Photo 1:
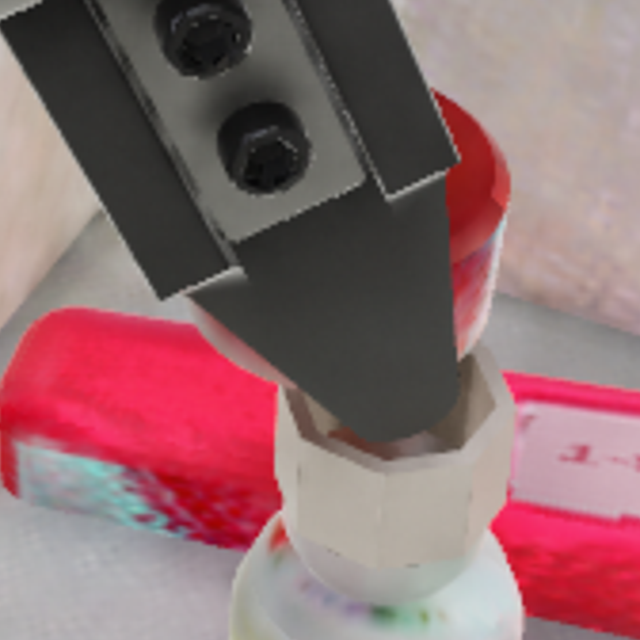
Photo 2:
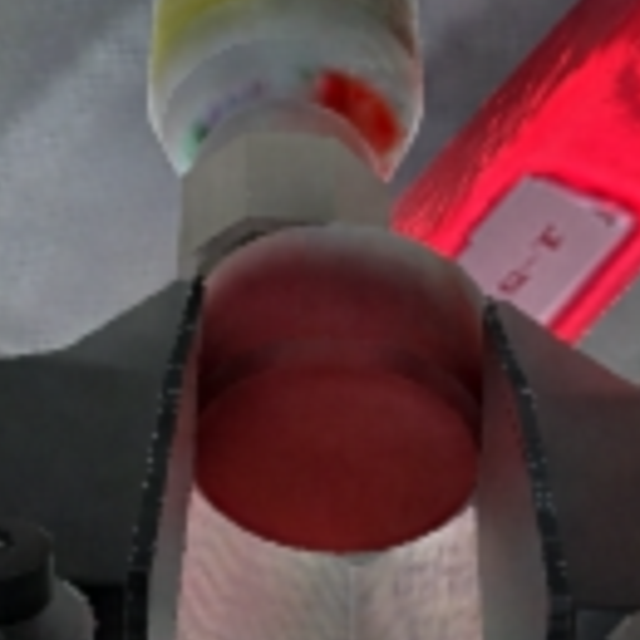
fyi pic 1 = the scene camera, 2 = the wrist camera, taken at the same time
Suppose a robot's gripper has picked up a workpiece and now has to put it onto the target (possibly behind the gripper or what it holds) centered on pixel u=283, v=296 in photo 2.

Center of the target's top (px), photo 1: (395, 392)
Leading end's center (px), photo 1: (335, 289)
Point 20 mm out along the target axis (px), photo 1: (413, 183)
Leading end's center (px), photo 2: (344, 330)
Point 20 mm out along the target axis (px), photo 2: (281, 493)
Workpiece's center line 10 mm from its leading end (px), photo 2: (335, 430)
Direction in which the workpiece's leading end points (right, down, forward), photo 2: [0.01, -0.69, 0.73]
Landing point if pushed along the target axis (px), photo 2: (343, 263)
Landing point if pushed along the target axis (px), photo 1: (330, 361)
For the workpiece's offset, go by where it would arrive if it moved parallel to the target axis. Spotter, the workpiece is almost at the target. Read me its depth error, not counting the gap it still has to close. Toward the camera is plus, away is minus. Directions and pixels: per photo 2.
+3.5 mm
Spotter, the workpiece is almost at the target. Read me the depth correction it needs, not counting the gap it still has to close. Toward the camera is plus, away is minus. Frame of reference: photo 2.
-3.5 mm
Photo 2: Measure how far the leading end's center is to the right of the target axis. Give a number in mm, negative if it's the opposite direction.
4.7
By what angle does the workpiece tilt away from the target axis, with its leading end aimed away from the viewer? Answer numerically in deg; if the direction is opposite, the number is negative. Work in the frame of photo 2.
0
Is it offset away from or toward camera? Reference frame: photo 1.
Away
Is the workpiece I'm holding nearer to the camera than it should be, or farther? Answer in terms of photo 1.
It's farther than it should be.
